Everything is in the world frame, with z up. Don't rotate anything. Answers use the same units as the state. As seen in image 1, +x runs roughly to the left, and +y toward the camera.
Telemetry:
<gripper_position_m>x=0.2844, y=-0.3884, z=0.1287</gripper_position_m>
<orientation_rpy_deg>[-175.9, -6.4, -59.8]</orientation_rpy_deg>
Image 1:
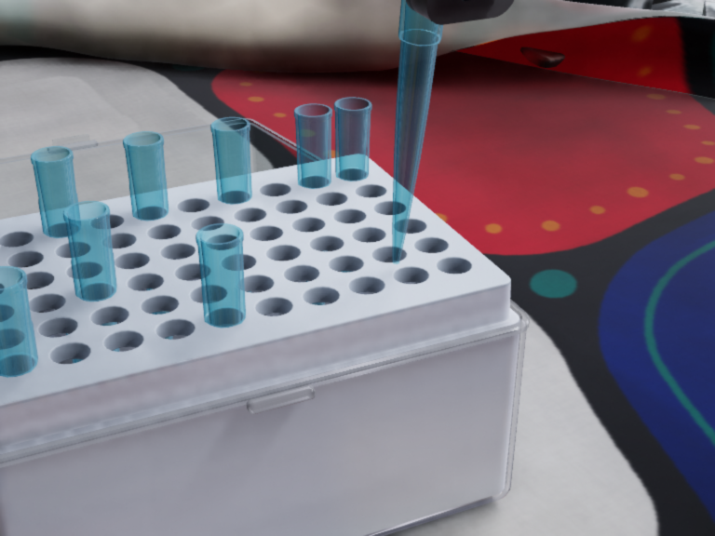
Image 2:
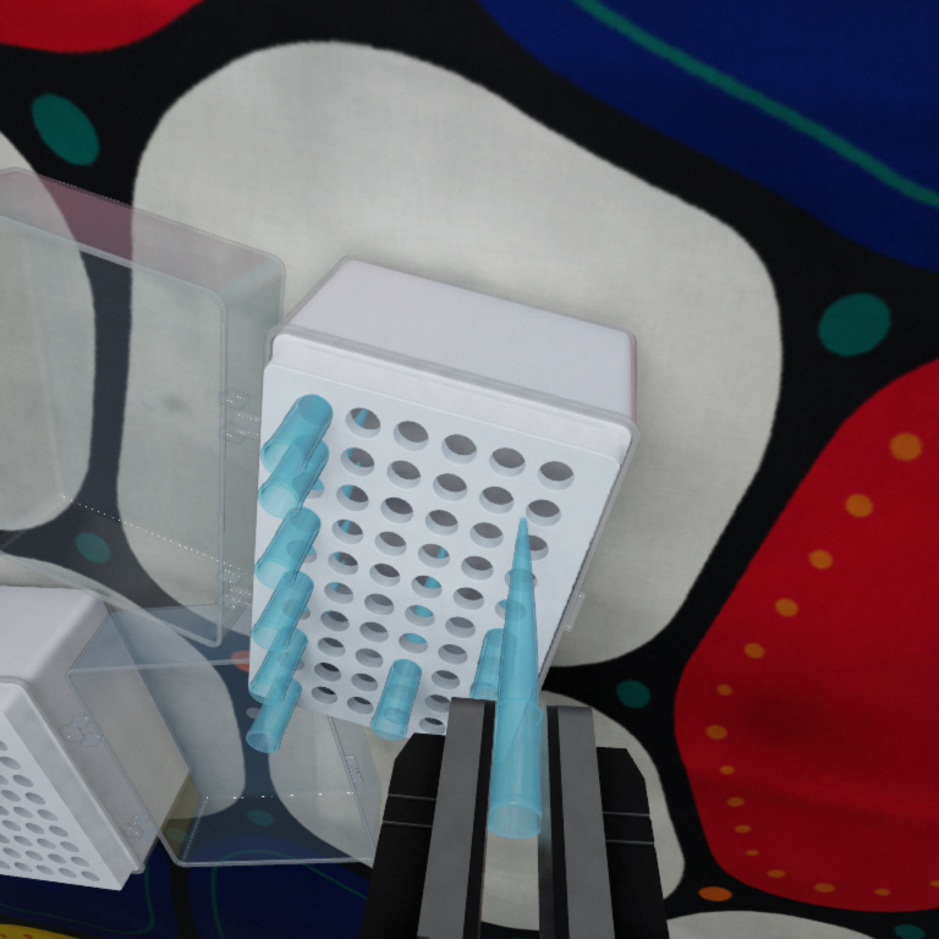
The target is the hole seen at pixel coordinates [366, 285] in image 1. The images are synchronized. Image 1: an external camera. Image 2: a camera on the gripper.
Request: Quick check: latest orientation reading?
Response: [-175.9, -6.4, -59.8]
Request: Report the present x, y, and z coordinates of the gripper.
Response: x=0.2844, y=-0.3884, z=0.1287
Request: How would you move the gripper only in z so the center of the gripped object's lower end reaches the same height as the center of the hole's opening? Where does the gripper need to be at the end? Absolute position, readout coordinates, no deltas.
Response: x=0.2844, y=-0.3884, z=0.1271
